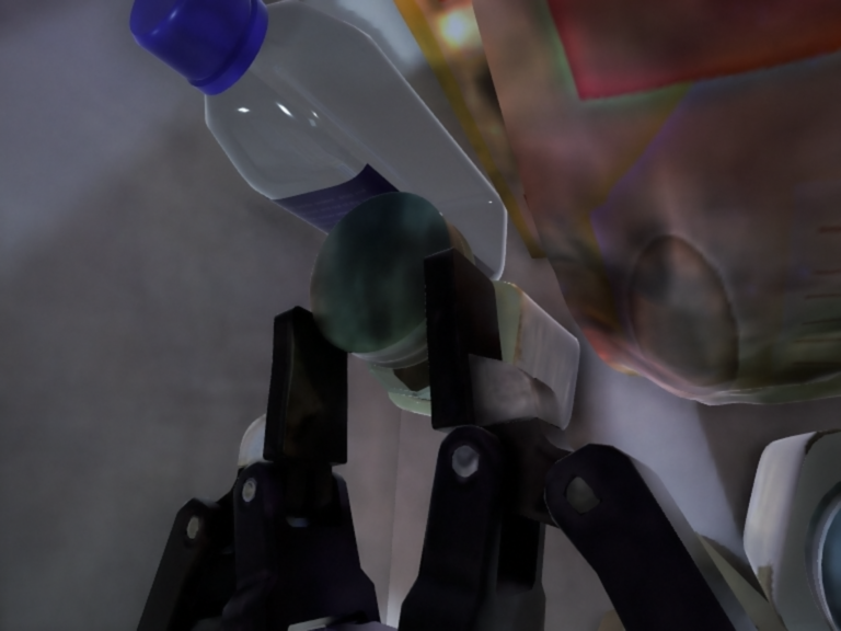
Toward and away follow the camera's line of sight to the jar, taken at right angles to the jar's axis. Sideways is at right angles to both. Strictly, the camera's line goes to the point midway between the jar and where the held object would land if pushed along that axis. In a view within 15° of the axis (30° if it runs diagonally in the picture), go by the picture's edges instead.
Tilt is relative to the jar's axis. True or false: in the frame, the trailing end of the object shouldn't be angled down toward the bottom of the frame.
False
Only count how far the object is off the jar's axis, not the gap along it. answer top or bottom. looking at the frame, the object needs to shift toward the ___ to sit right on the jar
bottom
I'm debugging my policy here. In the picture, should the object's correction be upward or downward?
Downward
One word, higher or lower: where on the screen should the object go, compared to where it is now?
lower
